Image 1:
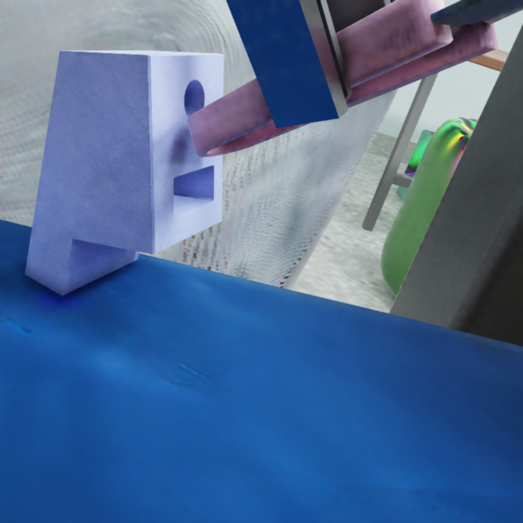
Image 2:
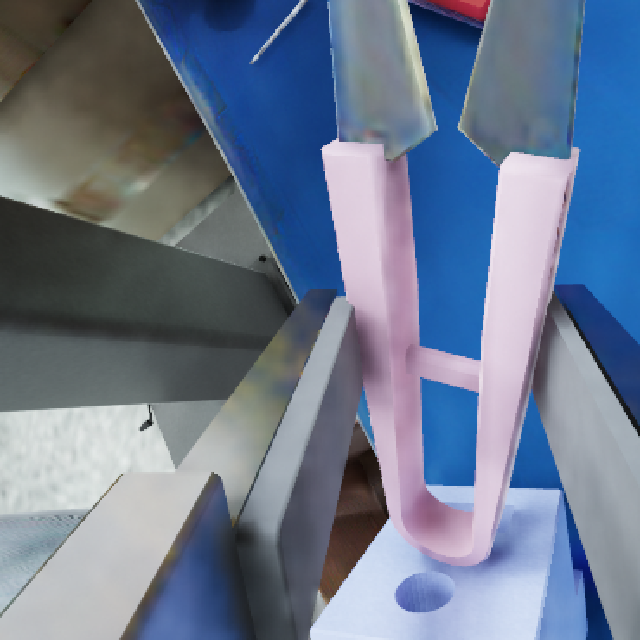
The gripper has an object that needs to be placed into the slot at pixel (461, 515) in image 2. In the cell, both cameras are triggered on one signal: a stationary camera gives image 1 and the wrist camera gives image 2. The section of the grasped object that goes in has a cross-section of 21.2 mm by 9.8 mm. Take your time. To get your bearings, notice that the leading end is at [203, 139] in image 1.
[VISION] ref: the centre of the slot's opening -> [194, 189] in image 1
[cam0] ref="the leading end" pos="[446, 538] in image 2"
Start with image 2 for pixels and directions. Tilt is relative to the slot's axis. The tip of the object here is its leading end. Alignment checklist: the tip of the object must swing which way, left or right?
right
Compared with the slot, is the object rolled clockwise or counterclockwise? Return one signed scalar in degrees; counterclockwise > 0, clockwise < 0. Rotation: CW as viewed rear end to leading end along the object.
-5
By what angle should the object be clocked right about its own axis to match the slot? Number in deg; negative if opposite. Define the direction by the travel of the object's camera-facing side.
5
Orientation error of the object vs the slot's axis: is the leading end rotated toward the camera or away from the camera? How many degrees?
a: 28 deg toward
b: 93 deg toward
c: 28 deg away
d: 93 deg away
c
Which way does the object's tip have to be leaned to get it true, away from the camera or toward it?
Toward
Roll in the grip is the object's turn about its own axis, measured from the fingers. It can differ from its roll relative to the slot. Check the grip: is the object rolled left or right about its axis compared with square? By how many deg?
Left, 22 deg
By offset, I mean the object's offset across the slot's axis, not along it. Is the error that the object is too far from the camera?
No
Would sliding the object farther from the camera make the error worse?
No
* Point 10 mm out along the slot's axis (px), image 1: [226, 194]
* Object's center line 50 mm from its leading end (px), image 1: [350, 71]
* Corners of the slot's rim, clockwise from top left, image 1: [173, 177], [214, 164], [213, 200], [173, 217]
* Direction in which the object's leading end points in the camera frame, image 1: [-0.70, 0.16, 0.70]
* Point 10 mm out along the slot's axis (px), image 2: [454, 472]
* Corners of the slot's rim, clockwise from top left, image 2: [422, 501], [515, 505], [506, 532], [405, 526]
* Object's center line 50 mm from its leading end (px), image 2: [446, 334]
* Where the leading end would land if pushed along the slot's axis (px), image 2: [449, 556]
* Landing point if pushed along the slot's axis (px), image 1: [191, 138]
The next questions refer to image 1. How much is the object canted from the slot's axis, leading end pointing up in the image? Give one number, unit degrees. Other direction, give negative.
-20
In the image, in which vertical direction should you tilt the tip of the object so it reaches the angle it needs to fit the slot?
Up
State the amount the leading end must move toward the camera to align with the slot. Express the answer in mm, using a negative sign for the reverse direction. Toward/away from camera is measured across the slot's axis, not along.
-4.7
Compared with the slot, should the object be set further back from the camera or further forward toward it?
Further back
